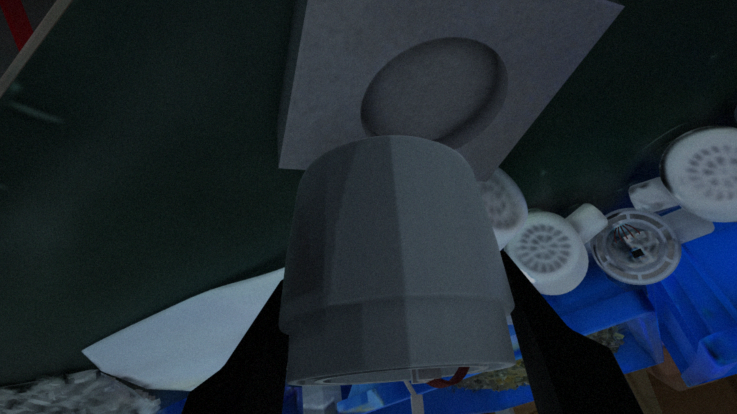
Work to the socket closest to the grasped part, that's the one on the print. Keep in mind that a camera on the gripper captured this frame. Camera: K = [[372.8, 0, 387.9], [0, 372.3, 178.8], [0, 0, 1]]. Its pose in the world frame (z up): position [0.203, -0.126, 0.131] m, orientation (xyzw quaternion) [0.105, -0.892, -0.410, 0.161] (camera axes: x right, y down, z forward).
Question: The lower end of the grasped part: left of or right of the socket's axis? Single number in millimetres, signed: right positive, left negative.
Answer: -25
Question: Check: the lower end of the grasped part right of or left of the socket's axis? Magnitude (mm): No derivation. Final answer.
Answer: Left, 25 mm
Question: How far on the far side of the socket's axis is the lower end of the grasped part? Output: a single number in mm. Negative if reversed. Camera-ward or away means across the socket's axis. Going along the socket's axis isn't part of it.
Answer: -12
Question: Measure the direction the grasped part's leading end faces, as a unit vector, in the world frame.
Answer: [-0.08, -0.17, -0.98]
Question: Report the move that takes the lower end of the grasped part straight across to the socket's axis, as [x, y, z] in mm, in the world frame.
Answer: [-27.5, -4.5, 0.0]
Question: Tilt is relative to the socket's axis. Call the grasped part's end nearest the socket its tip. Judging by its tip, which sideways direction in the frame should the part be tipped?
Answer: Left
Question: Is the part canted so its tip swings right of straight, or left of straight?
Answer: Right
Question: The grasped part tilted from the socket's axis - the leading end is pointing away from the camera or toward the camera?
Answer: Toward
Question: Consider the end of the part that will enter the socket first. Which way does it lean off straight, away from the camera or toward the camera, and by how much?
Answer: Toward the camera, 5°
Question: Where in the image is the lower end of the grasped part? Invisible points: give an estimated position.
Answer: (386, 181)
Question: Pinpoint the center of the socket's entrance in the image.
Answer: (435, 106)
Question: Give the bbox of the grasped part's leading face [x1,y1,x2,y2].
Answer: [304, 131, 466, 216]
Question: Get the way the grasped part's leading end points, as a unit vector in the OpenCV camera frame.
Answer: [-0.07, -0.85, 0.51]
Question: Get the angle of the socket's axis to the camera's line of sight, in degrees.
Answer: 44°
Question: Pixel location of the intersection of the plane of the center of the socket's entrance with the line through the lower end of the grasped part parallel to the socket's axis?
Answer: (366, 106)
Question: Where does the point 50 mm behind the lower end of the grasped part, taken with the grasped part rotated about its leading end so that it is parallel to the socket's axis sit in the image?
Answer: (427, 342)
